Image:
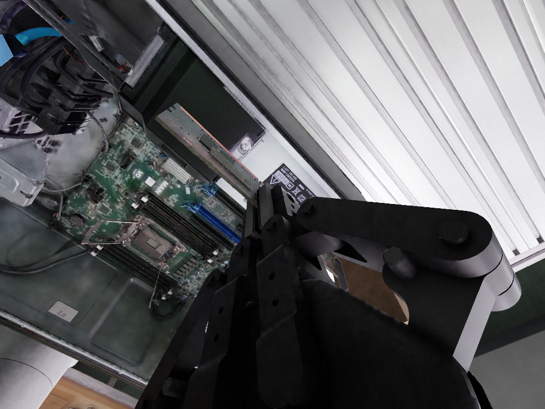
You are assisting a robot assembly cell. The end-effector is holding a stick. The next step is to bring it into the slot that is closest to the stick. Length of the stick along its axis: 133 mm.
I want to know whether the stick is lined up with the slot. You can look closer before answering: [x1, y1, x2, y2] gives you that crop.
[180, 140, 370, 330]
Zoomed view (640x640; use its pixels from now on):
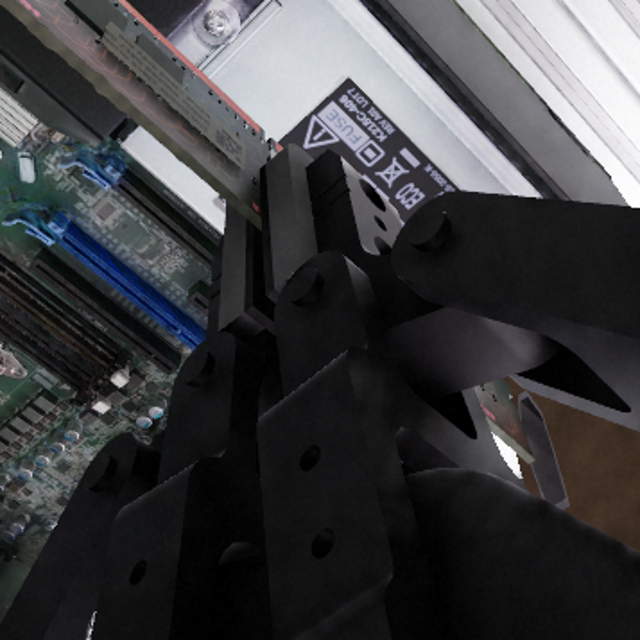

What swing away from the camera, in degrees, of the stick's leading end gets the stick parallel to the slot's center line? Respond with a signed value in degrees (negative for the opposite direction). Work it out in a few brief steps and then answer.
If it were straight, the stick would be seen about 53° from end-on
It's seen about 47° from end-on
Its back end leans 53 - 47 = 6° nearer to the camera, so its leading end points further from the camera
So: -6

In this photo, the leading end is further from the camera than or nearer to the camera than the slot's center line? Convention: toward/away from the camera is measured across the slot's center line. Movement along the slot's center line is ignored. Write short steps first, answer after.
Leading end at (512, 403), slot at (539, 447)
Gap along the axis ≈ 21.2 mm
Pushed straight in, it lands at (574, 460)
Its miss has a component of 35.4 px nearer to the camera
Scale that way ≈ 3.23 px/mm
Offset = 35.4 / 3.23 = 11.0 mm
So: Nearer

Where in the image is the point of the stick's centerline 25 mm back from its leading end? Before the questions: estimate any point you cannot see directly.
(437, 334)

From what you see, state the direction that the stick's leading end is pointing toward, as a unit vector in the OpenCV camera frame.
[0.67, 0.61, 0.42]

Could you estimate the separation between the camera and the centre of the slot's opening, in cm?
20.2 cm

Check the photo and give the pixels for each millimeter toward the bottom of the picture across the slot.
4.5

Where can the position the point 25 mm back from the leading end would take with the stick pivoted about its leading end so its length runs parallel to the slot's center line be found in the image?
(431, 329)
